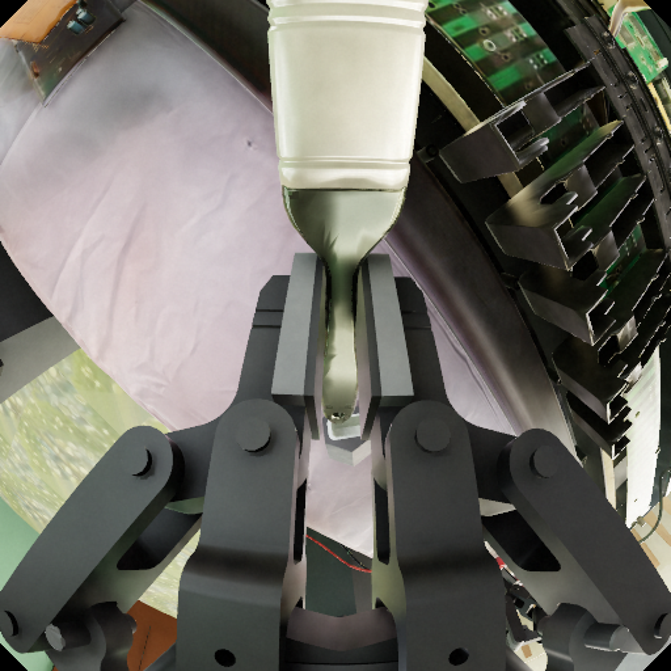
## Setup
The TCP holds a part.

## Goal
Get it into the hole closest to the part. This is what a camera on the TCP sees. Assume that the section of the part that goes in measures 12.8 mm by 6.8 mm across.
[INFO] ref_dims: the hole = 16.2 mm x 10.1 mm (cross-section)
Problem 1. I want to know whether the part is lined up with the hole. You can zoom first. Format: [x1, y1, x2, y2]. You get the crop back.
[280, 320, 420, 460]
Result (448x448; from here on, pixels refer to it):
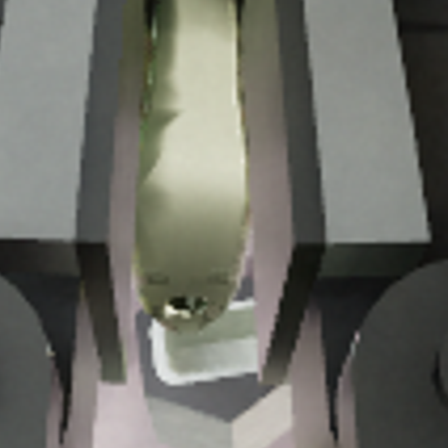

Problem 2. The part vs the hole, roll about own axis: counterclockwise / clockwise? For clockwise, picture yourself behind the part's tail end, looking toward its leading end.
Clockwise

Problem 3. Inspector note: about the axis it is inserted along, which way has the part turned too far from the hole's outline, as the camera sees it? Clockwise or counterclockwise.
clockwise

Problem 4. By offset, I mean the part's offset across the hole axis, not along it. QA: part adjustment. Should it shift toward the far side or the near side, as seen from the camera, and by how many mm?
Far side, 3 mm

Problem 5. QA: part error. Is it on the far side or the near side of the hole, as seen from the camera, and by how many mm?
Near side, 3 mm

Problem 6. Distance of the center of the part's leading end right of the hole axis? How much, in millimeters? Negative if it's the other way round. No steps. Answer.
-4

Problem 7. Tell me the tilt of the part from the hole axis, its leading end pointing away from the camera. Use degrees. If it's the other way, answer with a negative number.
4
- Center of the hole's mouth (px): [217, 340]
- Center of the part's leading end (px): [185, 314]
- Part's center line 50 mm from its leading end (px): [189, 111]
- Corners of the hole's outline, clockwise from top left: [160, 320], [263, 304], [275, 361], [169, 378]
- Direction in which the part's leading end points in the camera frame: [0.00, 0.62, 0.79]
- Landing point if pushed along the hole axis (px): [193, 360]
